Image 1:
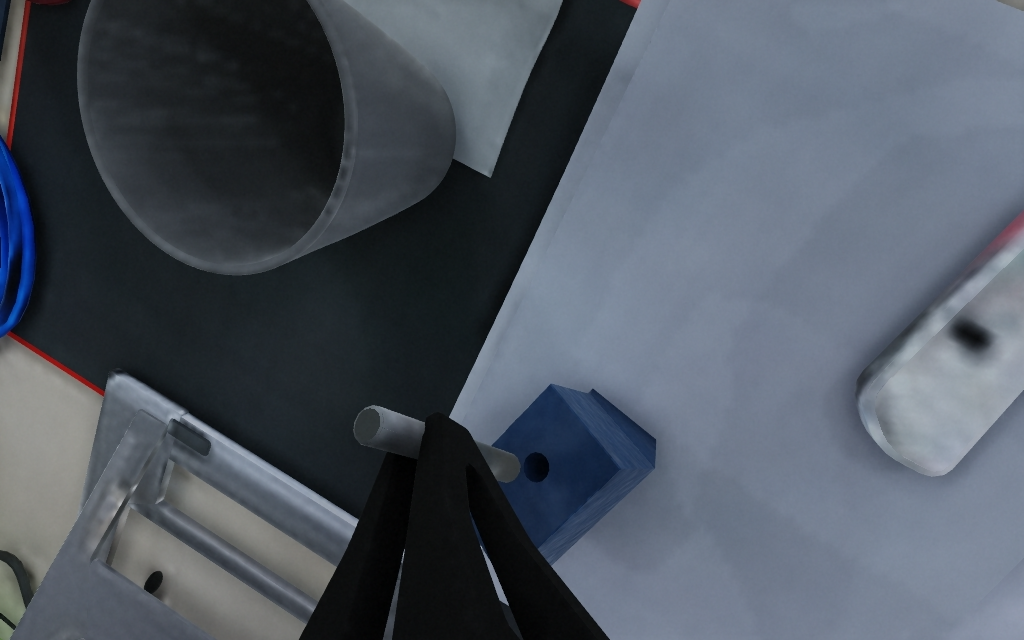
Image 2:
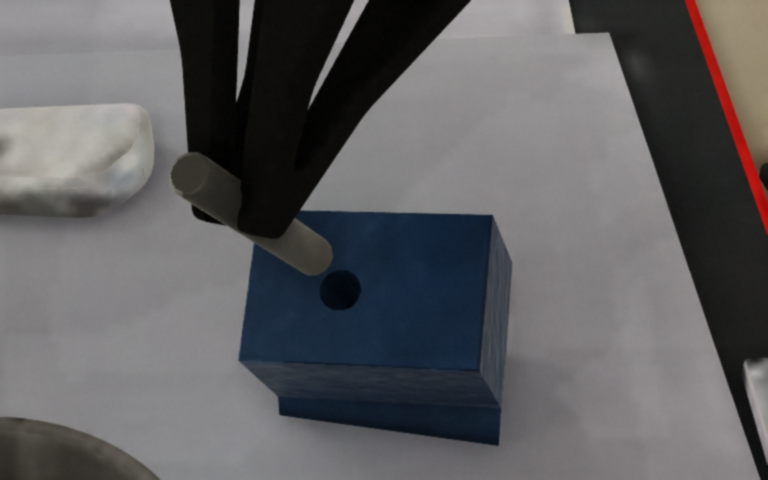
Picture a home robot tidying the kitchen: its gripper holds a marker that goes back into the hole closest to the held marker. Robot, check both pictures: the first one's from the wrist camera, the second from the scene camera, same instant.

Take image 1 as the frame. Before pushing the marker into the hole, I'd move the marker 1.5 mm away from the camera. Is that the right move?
No. Tilt the marker's back end 8° down in the image and 2° away from the camera, pivoting on its leading end. Then make that move, and slide it straight in.
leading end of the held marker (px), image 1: (508, 468)
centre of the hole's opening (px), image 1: (536, 467)
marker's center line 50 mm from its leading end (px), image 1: (409, 437)
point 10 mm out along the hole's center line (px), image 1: (521, 467)
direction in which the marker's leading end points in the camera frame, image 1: [0.47, 0.36, 0.80]
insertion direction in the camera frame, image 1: [0.51, 0.22, 0.83]
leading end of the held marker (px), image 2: (315, 256)
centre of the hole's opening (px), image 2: (340, 290)
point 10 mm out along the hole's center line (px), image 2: (330, 276)
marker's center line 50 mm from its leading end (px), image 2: (222, 195)
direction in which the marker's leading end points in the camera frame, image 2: [0.33, 0.25, 0.91]
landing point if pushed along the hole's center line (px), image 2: (336, 285)
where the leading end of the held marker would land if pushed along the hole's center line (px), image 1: (540, 468)

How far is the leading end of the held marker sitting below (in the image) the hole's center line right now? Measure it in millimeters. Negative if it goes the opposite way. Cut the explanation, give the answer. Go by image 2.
-1.3

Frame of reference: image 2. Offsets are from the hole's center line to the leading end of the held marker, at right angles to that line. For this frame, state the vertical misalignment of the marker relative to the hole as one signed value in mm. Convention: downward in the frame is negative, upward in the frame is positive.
+1.3 mm
